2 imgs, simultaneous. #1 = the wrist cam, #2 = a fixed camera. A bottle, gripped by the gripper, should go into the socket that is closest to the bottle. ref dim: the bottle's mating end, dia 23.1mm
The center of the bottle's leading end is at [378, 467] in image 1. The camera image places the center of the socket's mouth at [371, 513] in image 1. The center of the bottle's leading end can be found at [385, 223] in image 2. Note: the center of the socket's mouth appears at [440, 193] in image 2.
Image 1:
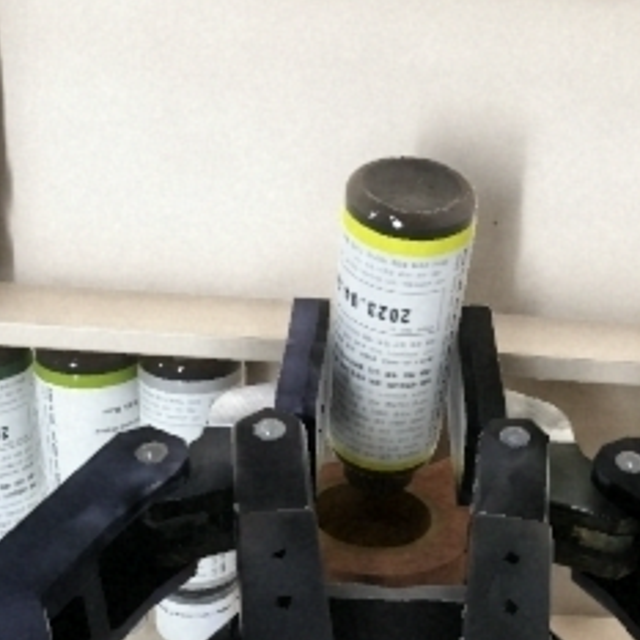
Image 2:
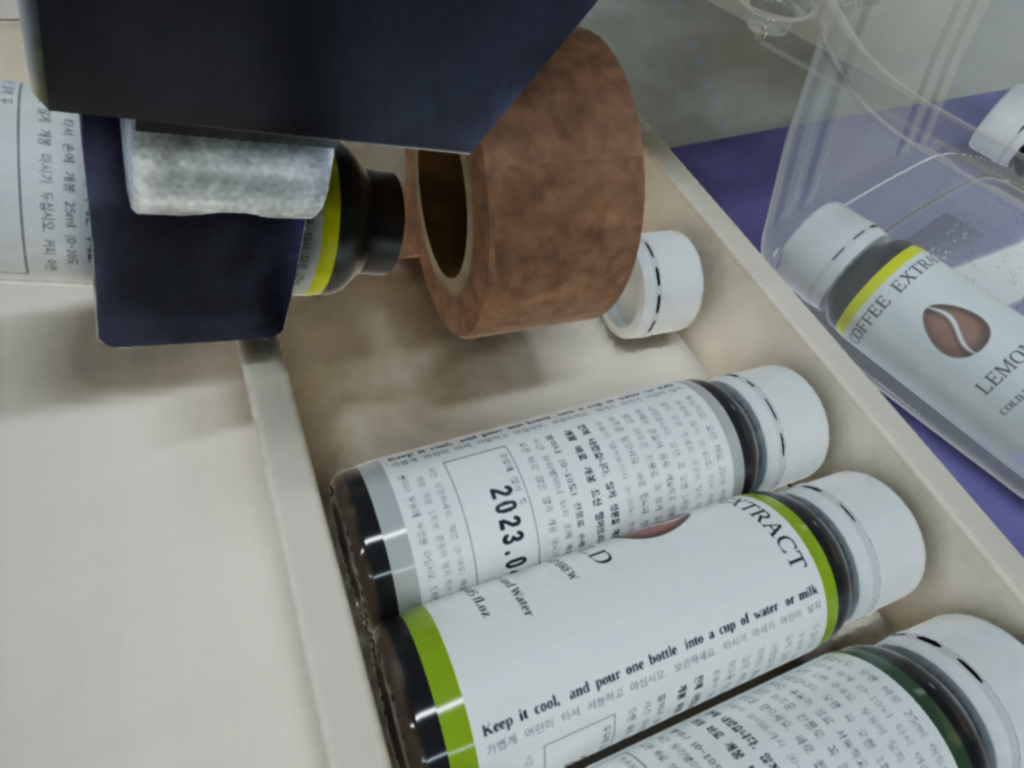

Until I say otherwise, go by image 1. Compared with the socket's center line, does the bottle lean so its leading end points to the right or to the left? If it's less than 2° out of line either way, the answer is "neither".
neither
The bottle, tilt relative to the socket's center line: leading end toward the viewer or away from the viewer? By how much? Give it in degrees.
Away, 15°
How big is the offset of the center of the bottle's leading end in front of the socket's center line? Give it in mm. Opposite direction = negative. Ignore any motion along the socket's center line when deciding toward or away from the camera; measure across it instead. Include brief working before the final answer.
Image 1: leading end at [378, 467], socket at [371, 513]
Image 2: leading end at [385, 223], socket at [440, 193]
Let g be the gap along the axis, d the offset away from image 1's camera, and s the offset to the right in image 1
s ≈ 0.3 mm
In image 1 it looks 10.0 mm out along the axis: 0.84 g + 0.54 d = 10.0
In image 2 it looks 3.8 mm across the axis (down is positive): 0.76 d - 0.65 s = 3.8
Solving: g = 8.5 mm, d = 5.3 mm
So: -5.3
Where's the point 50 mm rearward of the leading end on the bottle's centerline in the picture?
[401, 278]
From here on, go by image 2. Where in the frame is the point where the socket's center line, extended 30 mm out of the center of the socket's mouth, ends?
[235, 211]
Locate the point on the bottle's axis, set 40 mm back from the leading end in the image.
[86, 192]
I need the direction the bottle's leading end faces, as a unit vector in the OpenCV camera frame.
[0.85, -0.02, 0.52]
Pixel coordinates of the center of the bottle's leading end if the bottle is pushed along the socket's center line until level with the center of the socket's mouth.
[437, 218]
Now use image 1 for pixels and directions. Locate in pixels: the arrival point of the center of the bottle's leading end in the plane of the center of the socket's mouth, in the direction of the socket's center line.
[374, 500]
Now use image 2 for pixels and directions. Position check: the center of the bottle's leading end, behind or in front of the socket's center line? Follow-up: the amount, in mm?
Behind, 3.7 mm
